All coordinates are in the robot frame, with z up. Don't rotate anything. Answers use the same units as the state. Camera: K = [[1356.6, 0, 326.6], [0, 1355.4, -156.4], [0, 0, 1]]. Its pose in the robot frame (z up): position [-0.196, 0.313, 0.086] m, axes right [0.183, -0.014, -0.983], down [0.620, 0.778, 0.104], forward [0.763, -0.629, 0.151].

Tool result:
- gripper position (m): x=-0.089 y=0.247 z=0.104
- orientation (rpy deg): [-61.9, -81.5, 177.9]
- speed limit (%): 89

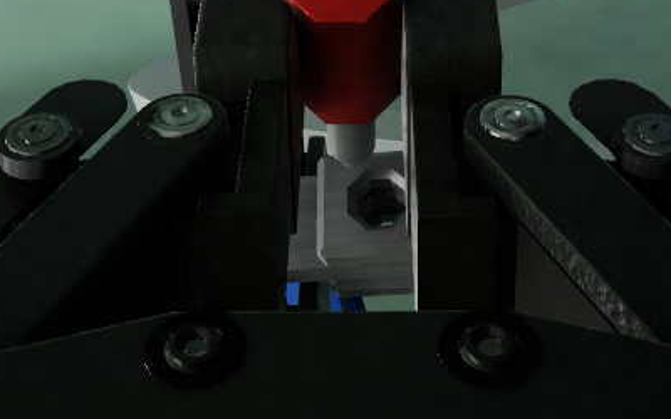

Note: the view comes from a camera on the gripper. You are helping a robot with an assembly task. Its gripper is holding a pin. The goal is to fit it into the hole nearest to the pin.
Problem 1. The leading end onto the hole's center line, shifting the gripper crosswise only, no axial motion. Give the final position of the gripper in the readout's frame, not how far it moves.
x=-0.089 y=0.251 z=0.102
